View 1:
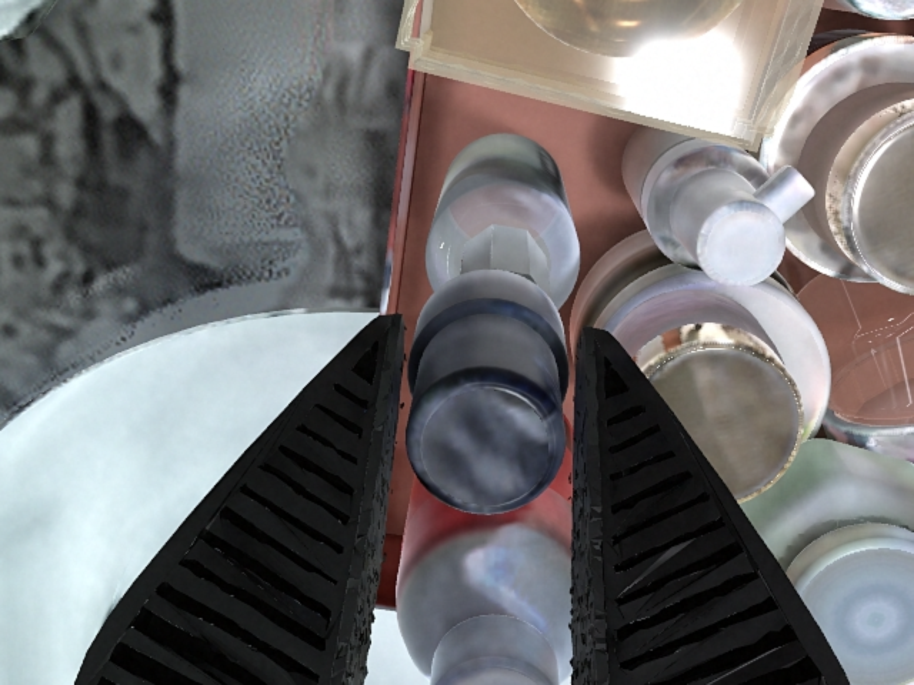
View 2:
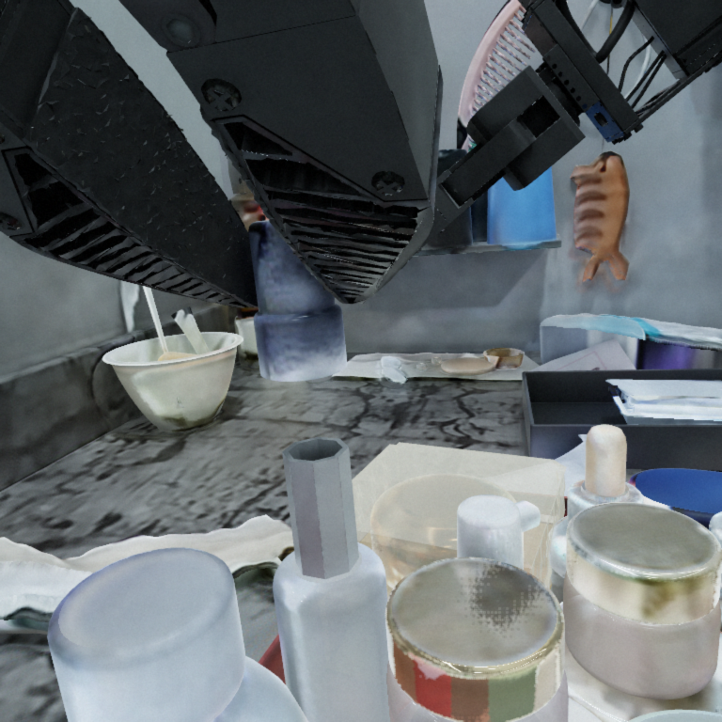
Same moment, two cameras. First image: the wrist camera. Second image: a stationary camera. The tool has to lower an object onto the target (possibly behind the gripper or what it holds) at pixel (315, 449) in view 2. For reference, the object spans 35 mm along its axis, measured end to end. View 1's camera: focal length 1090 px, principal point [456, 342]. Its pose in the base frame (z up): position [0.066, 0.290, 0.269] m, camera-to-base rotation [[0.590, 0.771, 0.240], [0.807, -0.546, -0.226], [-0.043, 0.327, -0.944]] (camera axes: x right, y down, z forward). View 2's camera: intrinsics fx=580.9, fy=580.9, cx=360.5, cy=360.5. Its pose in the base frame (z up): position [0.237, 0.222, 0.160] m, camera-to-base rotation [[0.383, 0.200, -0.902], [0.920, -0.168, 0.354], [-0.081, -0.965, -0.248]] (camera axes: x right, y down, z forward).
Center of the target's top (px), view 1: [501, 317]
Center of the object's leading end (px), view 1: [489, 341]
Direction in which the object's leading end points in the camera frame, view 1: [0.04, -0.34, 0.94]
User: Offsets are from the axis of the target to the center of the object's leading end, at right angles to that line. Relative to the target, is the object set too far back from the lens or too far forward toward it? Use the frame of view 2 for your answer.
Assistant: Too far back from the lens, 3 mm.
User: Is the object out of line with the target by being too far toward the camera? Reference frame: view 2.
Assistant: No
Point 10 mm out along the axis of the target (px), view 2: [311, 410]
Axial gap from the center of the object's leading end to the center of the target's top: 20 mm
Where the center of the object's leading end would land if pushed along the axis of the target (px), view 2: [312, 444]
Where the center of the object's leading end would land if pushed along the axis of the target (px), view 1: [491, 300]
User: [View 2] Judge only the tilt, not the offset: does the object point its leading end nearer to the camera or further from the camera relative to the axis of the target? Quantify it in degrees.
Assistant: 1° further
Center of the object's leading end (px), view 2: [304, 368]
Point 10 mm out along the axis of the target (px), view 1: [501, 337]
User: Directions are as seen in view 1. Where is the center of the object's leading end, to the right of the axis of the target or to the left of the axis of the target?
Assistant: Left
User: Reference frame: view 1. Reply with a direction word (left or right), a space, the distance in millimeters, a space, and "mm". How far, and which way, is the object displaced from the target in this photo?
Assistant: left 2 mm
